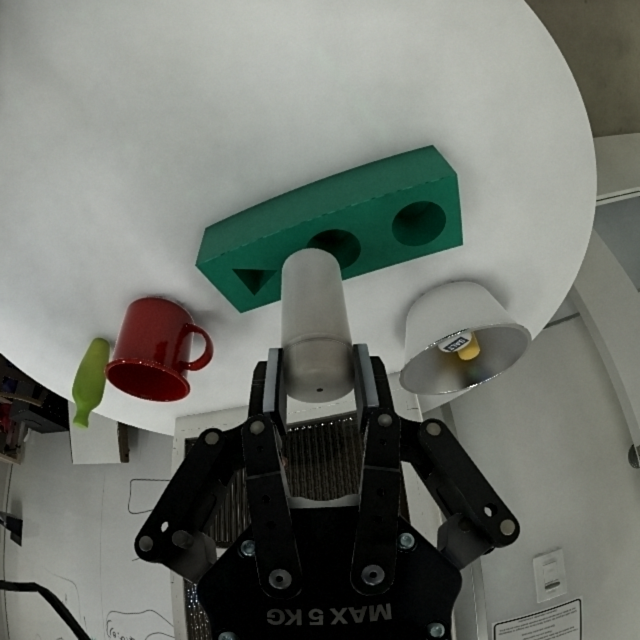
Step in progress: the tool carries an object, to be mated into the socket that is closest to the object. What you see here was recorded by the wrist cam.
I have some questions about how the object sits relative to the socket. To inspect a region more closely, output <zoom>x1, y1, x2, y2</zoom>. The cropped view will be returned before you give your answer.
<zoom>140, 180, 440, 480</zoom>
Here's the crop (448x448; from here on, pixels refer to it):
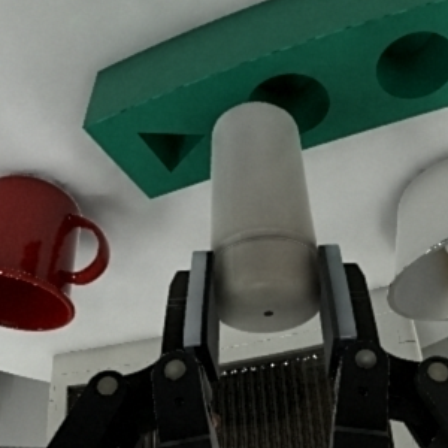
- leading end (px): (255, 133)
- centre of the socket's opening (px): (288, 106)
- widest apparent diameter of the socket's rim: 84 px
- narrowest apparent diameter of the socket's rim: 62 px
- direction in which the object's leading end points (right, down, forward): [-0.06, -0.76, 0.65]
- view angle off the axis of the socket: 42°
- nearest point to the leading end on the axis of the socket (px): (293, 137)
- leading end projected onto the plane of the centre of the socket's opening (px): (252, 102)
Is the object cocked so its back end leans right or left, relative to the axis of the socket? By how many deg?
0°
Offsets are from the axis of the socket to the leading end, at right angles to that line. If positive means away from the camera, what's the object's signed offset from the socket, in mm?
-5.1 mm
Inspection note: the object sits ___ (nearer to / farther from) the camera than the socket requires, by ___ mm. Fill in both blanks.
Nearer to, 5.1 mm
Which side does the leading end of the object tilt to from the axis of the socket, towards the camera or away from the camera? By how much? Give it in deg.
away, 4°
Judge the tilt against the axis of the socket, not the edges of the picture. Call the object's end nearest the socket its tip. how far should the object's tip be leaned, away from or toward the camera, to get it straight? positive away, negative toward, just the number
-4°
